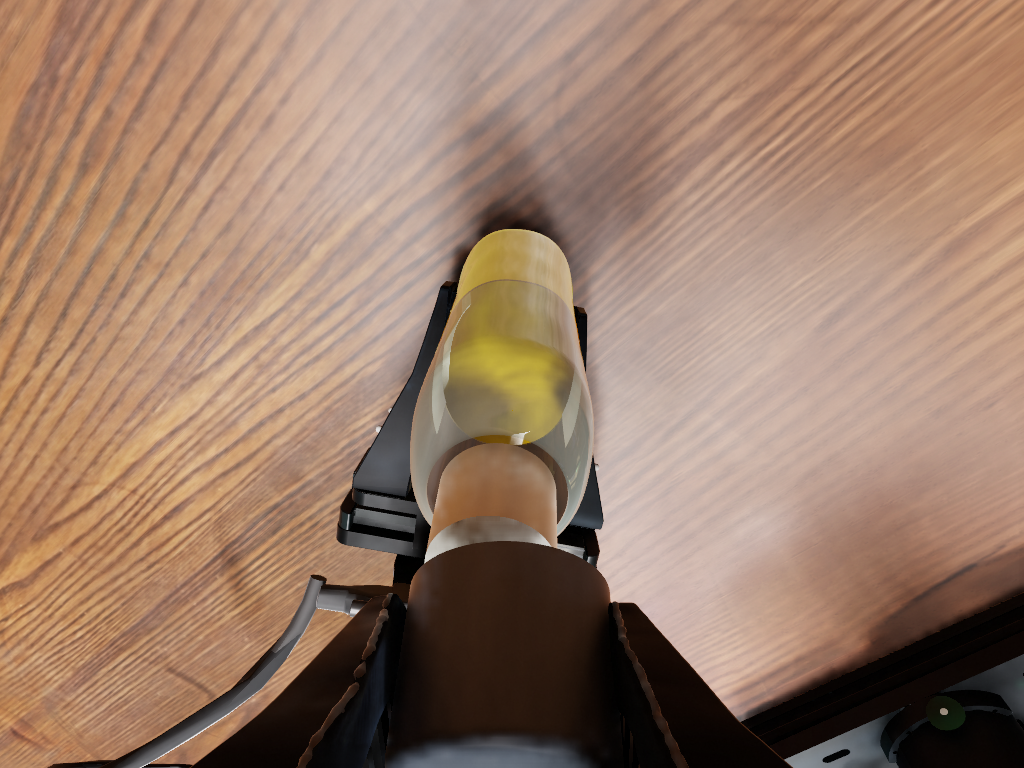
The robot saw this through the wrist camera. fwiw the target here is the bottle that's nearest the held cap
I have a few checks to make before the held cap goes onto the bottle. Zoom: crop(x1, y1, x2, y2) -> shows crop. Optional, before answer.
crop(310, 288, 790, 768)
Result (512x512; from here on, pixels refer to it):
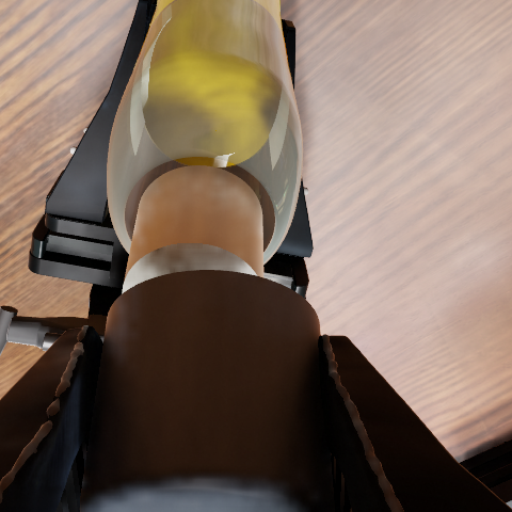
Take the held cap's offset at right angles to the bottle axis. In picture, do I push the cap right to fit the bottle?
No
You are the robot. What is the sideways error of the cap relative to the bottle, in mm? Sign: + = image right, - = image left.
+3.7 mm
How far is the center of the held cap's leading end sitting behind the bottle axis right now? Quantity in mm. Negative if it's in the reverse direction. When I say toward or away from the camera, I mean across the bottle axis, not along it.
-11.3
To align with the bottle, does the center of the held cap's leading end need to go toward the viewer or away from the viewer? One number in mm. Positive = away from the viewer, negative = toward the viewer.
11.3
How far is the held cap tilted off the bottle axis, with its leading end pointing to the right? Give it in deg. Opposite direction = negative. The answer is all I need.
-1
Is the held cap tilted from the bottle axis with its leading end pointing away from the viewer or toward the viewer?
toward
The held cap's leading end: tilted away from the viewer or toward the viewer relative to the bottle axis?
toward
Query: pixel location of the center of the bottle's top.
(192, 303)
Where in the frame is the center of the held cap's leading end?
(213, 330)
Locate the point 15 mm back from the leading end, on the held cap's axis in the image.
(209, 434)
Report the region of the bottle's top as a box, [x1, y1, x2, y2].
[122, 247, 263, 353]
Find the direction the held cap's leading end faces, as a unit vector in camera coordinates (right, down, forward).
[0.03, -0.67, 0.74]
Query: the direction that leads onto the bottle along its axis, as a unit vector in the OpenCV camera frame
[0.03, -0.45, 0.89]
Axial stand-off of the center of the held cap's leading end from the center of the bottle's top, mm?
16.9 mm
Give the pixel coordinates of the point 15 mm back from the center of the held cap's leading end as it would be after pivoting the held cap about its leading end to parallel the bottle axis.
(208, 418)
